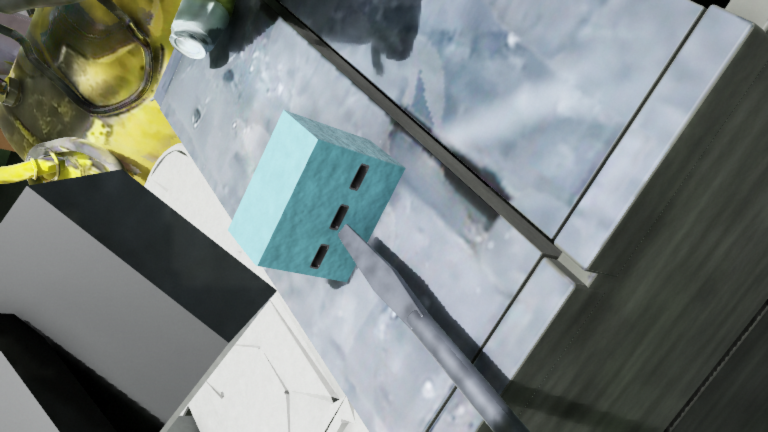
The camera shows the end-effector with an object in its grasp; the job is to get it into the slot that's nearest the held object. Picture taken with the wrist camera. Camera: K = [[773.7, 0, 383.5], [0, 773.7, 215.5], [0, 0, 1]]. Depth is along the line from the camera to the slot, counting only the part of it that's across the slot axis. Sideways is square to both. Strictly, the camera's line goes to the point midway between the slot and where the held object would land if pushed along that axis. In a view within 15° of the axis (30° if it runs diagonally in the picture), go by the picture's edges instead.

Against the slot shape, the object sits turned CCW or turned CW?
CW

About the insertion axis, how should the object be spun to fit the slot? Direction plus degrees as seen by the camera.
CCW 13°

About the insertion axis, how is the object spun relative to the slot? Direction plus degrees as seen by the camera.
CW 13°

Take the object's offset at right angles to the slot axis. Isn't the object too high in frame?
No

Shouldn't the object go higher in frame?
Yes

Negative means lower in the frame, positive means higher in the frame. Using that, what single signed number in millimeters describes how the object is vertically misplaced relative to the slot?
-2.1 mm

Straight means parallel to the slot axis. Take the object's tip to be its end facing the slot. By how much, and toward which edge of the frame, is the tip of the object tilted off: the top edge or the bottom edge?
4° toward the top edge

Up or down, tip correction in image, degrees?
Down 4°

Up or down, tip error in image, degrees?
Up 4°

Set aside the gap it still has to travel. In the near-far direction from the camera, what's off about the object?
It's too far from the camera.

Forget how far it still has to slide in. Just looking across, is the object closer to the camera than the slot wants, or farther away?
farther away
